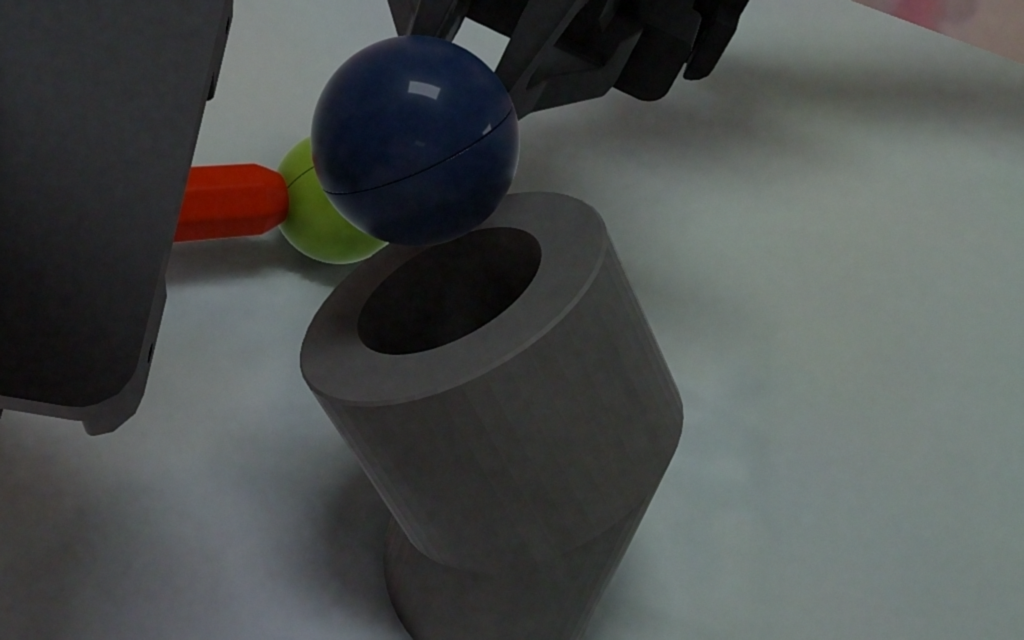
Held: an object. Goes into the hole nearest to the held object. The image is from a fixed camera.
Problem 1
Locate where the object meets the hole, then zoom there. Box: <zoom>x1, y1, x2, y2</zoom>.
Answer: <zoom>160, 0, 720, 560</zoom>
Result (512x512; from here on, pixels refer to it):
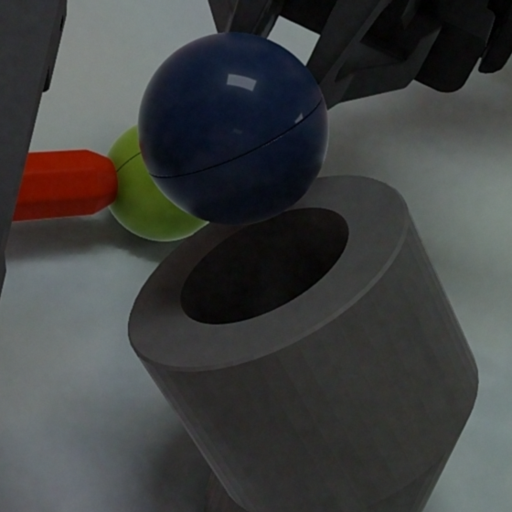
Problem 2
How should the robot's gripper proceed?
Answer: Tilt the object's back end 3 deg left and 6 deg toward the camera, pivoting on its leading end. Shift the object 5.9 mm left and 2.2 mm toward the camera. Then guide it straight in.
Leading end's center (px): (271, 212)
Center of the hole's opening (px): (263, 263)
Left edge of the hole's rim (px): (181, 306)
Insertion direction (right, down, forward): [0.40, 0.76, 0.51]
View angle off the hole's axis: 62 deg
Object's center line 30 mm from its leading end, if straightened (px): (199, 74)
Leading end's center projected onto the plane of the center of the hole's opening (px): (288, 243)
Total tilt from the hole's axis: 7 deg
